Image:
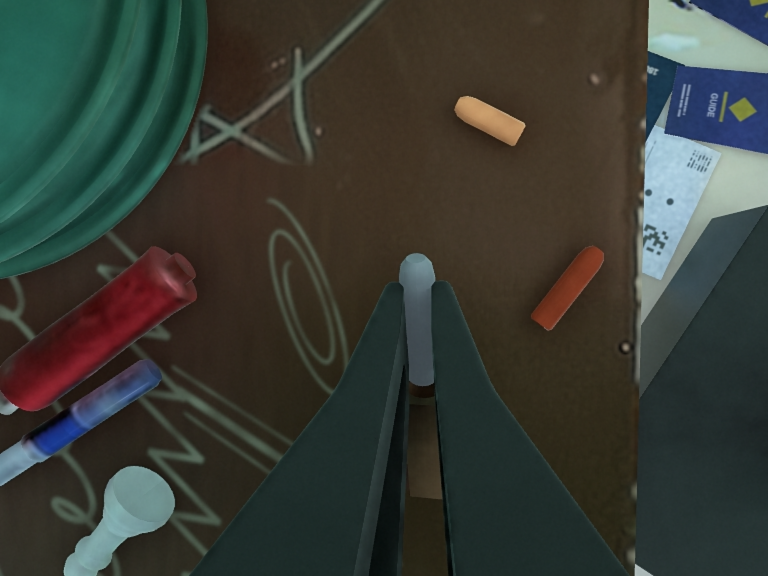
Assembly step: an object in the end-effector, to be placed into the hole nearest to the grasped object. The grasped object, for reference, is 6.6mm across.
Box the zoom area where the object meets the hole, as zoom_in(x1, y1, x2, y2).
zoom_in(310, 230, 530, 450)
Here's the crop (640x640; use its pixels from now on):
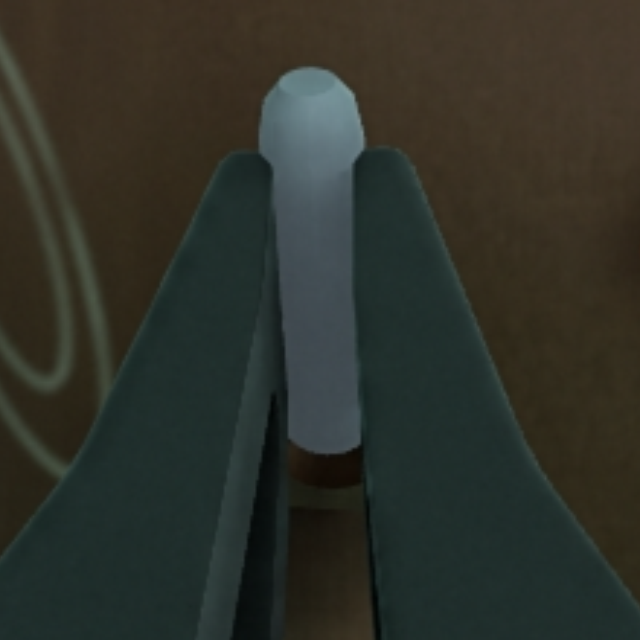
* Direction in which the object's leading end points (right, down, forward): [0.08, 0.85, 0.53]
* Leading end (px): (329, 427)
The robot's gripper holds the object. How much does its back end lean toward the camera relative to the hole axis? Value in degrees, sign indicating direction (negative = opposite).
6
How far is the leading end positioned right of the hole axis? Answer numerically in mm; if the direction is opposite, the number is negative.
-0.2
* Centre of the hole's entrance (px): (334, 457)
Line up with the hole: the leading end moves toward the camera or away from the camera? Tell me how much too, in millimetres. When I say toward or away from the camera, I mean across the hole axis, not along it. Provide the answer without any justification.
Toward, 0.2 mm
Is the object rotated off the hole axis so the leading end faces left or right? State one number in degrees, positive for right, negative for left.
0
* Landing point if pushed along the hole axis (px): (331, 455)
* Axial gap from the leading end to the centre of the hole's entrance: 2.4 mm
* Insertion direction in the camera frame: [0.08, 0.90, 0.44]
